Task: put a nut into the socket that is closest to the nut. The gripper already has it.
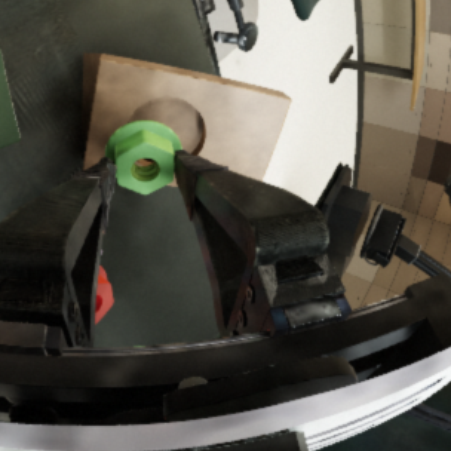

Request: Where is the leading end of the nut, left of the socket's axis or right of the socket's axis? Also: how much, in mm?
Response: 11.7 mm left
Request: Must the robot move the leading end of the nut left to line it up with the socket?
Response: No
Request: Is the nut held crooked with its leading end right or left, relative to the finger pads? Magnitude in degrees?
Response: 0.6° left
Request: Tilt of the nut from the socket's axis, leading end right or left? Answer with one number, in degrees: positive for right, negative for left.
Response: -0.6
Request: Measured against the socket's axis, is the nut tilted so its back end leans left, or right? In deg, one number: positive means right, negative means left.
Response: 0.6
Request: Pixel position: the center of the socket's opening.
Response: [166, 135]
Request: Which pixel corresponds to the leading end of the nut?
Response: [143, 153]
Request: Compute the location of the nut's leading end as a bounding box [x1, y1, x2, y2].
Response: [104, 119, 181, 183]
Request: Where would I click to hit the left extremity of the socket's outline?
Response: [125, 142]
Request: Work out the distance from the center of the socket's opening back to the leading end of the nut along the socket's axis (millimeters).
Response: 16.0
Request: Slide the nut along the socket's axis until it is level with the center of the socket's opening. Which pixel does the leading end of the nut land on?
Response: [142, 138]
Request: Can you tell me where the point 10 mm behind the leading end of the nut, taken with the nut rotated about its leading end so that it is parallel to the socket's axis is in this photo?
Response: [144, 163]
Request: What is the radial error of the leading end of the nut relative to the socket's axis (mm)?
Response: 11.7
